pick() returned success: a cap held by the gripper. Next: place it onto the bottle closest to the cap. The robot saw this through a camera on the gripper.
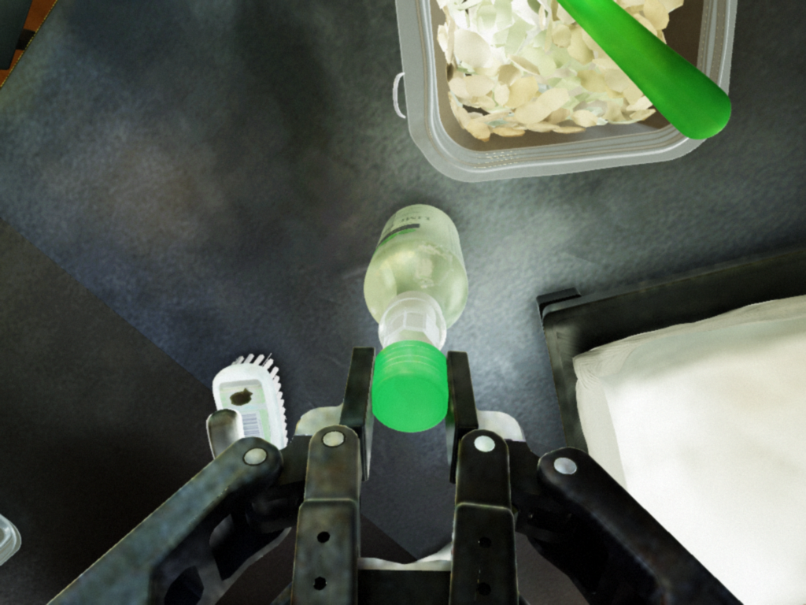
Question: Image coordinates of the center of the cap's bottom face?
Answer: (411, 368)
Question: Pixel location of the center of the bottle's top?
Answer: (410, 352)
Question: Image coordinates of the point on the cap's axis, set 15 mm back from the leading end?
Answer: (409, 397)
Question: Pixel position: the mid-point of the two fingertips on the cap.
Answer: (409, 371)
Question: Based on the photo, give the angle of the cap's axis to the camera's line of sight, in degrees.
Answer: 37.3°
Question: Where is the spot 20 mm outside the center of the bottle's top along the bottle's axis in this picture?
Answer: (408, 380)
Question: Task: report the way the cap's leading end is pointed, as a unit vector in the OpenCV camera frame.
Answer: [0.05, -0.50, 0.86]
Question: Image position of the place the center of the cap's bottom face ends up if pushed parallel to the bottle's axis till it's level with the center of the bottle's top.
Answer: (411, 361)
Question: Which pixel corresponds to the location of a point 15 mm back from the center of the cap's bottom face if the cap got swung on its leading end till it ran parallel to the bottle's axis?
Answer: (409, 390)
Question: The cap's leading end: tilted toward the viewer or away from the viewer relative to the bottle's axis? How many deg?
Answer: Toward, 9.9°
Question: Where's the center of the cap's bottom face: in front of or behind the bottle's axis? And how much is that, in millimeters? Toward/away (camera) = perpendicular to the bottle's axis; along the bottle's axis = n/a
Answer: Behind, 4 mm
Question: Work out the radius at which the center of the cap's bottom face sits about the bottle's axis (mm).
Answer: 4 mm
